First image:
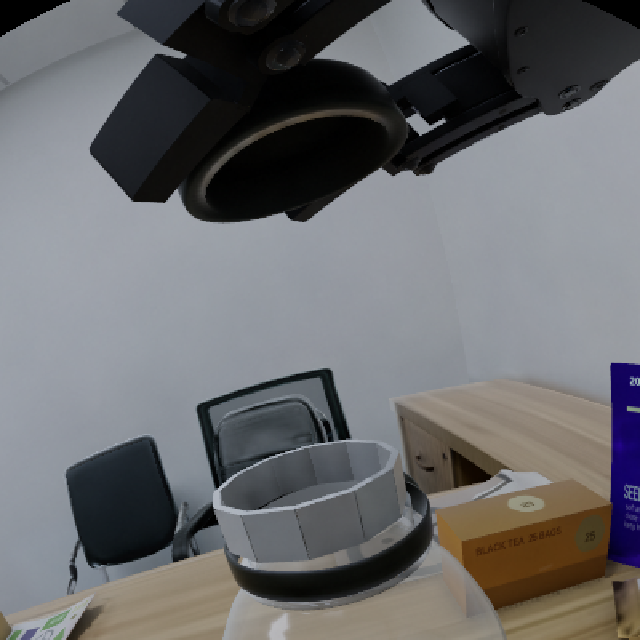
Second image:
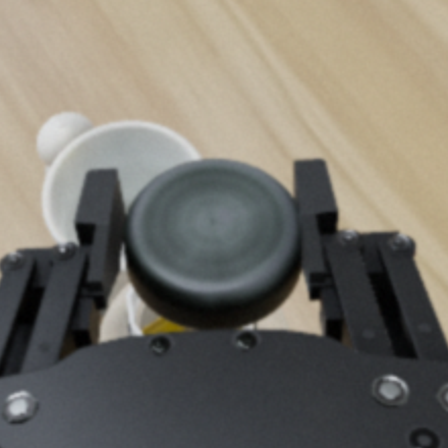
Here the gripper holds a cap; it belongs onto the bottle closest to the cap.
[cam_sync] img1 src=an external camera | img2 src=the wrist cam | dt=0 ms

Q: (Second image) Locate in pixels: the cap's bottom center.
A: (214, 254)

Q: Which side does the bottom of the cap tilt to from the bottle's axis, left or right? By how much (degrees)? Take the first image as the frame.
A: 8.6 deg right

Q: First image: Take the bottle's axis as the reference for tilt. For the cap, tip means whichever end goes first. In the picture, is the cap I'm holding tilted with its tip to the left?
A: No

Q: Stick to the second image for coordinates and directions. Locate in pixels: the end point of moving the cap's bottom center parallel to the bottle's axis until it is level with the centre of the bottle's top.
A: (217, 329)

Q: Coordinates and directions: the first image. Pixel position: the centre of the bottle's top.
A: (303, 470)

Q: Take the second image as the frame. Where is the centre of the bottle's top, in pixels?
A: (184, 301)

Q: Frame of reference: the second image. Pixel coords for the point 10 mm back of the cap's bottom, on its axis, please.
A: (213, 229)

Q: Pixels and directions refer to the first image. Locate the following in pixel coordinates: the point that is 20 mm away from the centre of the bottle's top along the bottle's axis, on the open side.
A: (274, 365)

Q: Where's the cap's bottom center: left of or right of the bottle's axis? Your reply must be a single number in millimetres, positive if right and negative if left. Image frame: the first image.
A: 13

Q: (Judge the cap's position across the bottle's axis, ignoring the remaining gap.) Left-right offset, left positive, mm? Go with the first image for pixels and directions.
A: -13 mm

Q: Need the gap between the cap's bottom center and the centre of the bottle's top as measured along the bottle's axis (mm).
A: 56

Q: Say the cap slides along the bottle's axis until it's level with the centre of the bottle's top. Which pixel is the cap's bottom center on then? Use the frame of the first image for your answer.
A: (368, 448)

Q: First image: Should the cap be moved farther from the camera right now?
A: No

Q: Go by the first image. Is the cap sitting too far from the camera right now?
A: Yes

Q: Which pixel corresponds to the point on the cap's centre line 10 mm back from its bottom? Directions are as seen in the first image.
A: (277, 130)

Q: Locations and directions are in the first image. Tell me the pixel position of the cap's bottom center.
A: (298, 169)

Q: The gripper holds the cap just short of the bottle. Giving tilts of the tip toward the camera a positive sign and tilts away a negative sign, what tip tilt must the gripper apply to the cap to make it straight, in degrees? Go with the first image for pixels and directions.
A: -4.9°

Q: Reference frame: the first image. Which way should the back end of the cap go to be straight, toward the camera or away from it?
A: Toward the camera, by 4.9°.
